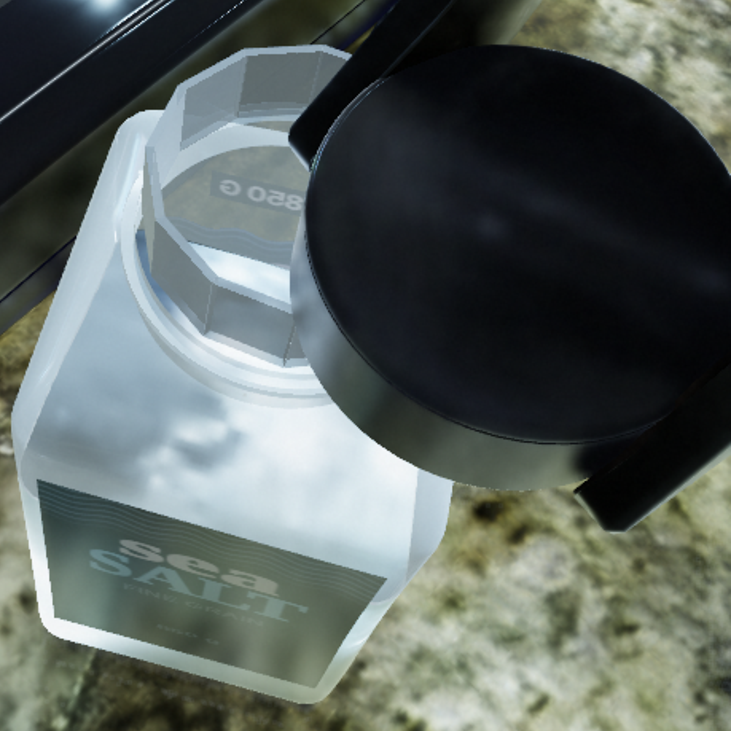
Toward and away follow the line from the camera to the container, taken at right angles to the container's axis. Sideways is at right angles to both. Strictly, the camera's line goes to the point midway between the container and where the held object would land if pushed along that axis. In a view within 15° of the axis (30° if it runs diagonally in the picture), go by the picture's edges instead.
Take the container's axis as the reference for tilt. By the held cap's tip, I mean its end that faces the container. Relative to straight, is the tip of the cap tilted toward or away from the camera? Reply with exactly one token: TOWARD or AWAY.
AWAY
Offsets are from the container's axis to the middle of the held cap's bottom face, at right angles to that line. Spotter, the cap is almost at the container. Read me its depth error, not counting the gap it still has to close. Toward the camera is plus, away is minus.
+12.1 mm
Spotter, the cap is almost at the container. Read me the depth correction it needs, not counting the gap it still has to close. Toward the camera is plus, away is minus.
-12.1 mm
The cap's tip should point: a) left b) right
a
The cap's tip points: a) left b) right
b
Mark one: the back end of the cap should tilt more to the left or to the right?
right
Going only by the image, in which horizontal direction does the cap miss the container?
Rightward
